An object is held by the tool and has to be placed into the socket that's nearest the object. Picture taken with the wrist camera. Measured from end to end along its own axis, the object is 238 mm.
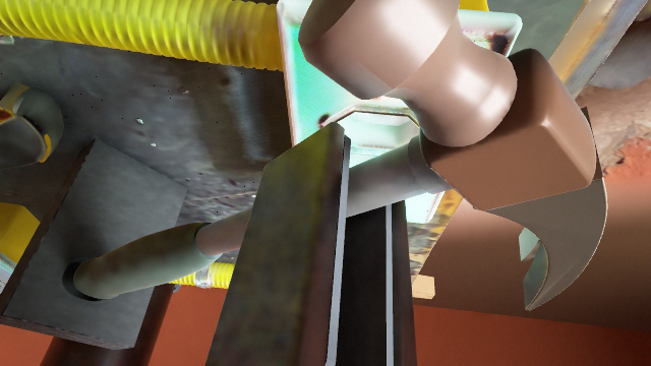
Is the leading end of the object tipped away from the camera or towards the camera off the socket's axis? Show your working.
If it were straight, the object would be seen about 23° from end-on
It's seen about 17° from end-on
Its tail end leans 23 - 17 = 6° towards the camera, so its leading end points away from the camera
Final answer: away
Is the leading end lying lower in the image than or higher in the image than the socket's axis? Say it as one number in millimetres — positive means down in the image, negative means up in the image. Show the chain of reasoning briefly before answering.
Leading end at [98, 279], socket at [90, 279]
Gap along the axis ≈ 8.9 mm
Pushed straight in, it lands at [91, 281]
Its miss has a component of 2.7 px down in the image
Scale that way ≈ 1.76 px/mm
Offset = 2.7 / 1.76 = 1.5 mm
Final answer: 1.5
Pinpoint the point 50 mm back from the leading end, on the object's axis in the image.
[132, 268]
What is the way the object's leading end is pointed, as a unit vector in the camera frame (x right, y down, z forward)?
[-0.70, 0.27, 0.66]
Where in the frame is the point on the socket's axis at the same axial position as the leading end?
[97, 276]
